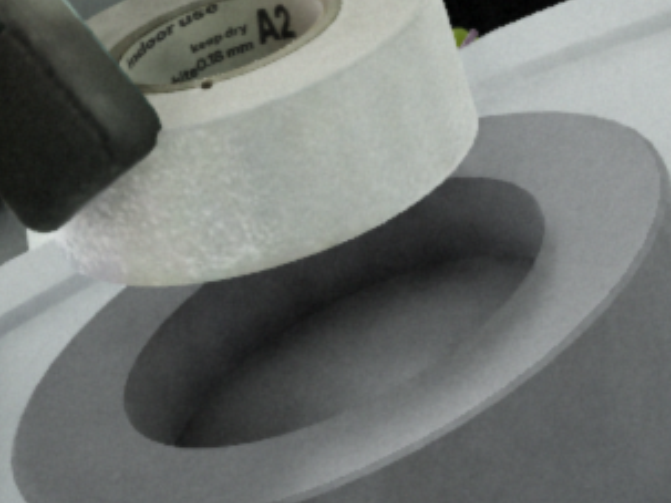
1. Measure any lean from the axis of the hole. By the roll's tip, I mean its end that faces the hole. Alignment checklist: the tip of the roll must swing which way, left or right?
right
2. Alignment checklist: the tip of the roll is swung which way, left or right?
left
